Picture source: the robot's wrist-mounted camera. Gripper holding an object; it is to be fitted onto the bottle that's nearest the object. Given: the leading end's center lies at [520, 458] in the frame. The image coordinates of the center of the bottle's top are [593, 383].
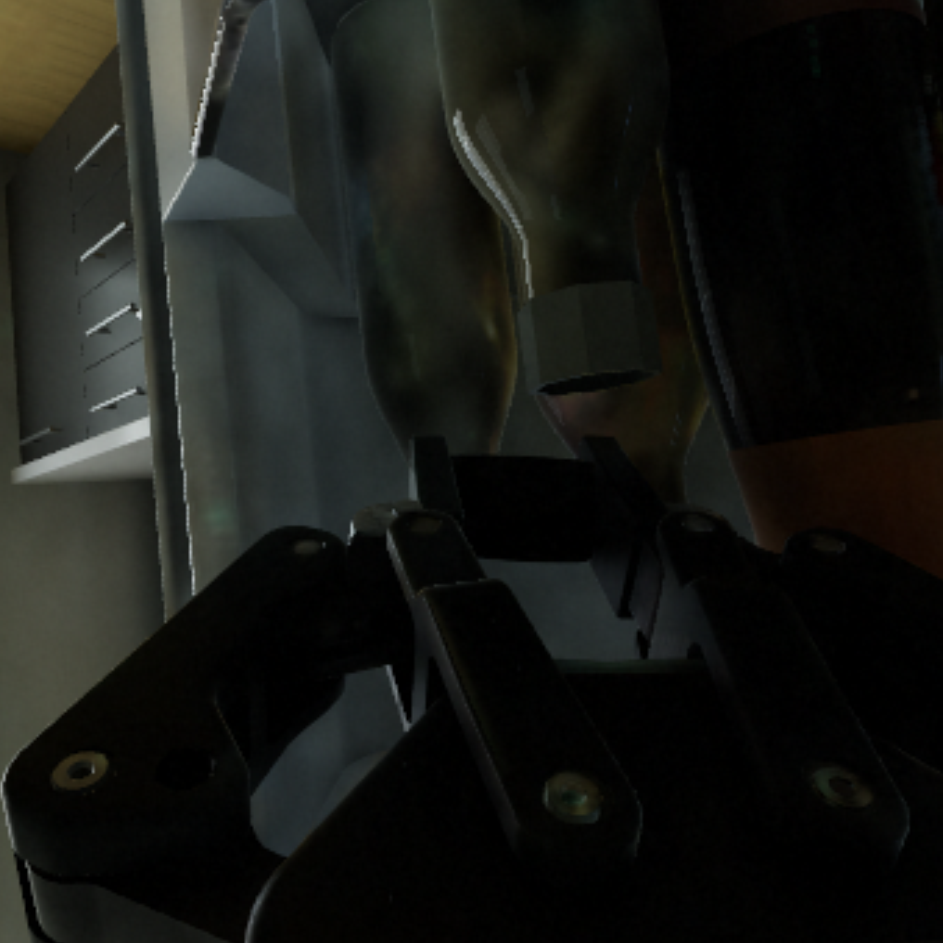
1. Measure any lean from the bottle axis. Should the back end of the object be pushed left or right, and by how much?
Right, 10°
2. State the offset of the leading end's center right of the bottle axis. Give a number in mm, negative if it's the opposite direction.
-16.2
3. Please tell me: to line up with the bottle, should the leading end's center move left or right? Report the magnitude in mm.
Right, 16.2 mm
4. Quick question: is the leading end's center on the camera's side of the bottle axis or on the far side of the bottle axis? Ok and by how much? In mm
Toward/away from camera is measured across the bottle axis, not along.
Can't tell exactly from this view: probably between 2.0 mm to the far side and 18.0 mm to the far side. A closer look or another angle would help.
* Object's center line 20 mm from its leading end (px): [515, 556]
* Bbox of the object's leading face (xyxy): [445, 454, 597, 463]
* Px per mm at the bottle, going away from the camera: 0.8
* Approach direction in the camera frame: [-0.12, -0.99, 0.09]
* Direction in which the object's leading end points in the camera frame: [0.05, -1.00, 0.04]
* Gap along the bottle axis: 12.1 mm
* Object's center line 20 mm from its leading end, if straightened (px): [533, 556]
